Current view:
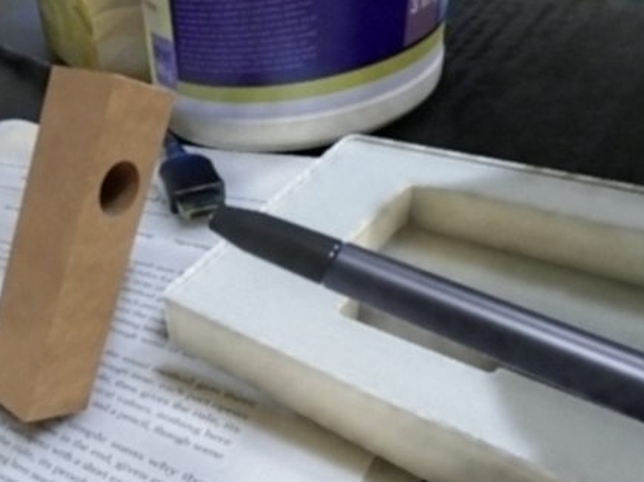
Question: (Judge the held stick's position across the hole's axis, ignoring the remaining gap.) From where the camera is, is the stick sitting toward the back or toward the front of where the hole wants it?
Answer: front

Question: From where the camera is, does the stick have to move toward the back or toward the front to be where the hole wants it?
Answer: back

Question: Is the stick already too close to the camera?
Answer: Yes

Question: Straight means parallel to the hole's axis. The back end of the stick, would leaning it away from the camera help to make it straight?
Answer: No

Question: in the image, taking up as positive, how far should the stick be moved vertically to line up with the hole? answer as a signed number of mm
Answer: -1 mm

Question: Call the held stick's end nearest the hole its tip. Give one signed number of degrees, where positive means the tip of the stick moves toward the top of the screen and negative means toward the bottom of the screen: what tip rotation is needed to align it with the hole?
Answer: -4

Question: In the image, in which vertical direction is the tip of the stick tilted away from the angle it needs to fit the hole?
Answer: Up
